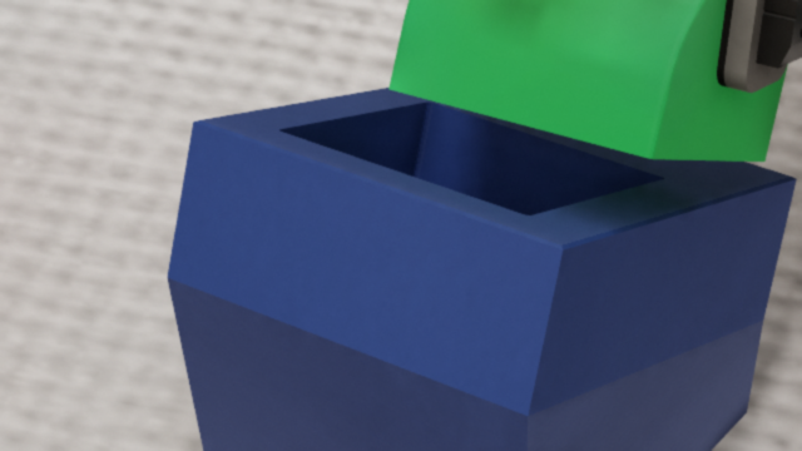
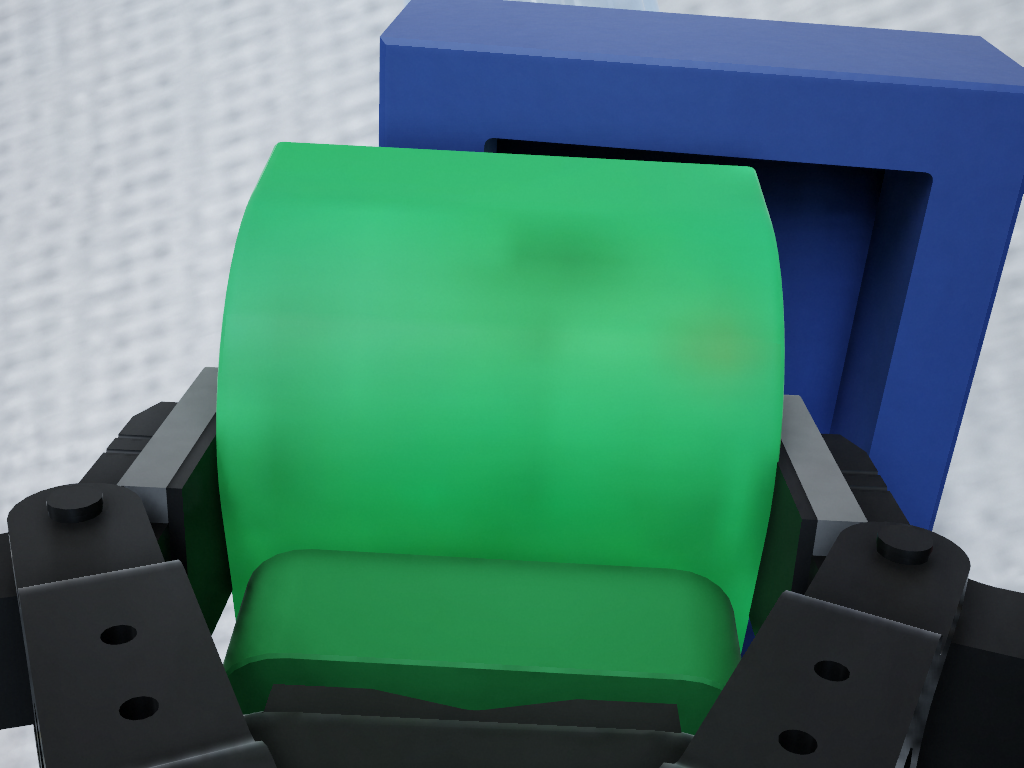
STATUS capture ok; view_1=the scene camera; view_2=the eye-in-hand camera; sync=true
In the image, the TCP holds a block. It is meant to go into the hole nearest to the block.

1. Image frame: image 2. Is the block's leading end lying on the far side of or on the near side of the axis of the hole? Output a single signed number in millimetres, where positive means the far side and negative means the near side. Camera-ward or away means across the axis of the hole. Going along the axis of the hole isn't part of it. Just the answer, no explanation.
-6.6
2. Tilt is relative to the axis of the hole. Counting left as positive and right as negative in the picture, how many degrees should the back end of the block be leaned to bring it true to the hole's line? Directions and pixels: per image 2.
2°
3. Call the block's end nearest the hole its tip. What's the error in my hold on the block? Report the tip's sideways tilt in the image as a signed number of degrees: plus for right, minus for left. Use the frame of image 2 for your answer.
-2°
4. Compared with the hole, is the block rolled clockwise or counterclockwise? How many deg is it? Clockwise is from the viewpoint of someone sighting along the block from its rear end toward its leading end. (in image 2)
1 deg counterclockwise
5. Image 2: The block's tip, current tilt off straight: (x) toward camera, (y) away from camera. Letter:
x
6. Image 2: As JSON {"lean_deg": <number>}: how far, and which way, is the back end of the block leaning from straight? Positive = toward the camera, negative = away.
{"lean_deg": -8}
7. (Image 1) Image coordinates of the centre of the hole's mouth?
[475, 154]
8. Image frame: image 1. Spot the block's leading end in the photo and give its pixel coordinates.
[580, 126]
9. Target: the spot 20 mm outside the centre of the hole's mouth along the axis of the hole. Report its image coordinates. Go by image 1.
[492, 67]
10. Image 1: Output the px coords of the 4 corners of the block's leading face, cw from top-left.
[386, 88], [520, 97], [766, 161], [651, 159]
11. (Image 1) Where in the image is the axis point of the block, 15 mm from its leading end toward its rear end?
[596, 57]
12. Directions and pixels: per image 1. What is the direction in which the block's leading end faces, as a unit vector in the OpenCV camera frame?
[-0.21, 0.97, 0.13]
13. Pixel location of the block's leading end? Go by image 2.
[505, 355]
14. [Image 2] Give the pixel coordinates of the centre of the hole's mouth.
[679, 356]
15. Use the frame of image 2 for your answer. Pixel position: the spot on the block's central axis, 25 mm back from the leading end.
[498, 465]
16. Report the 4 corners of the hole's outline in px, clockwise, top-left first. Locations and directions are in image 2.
[484, 137], [934, 173], [848, 544], [465, 509]
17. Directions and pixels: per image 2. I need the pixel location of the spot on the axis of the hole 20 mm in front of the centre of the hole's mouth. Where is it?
[687, 418]
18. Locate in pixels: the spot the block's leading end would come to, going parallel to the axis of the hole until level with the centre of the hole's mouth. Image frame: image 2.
[513, 313]
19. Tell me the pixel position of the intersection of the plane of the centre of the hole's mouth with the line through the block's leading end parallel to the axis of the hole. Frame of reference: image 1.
[567, 191]
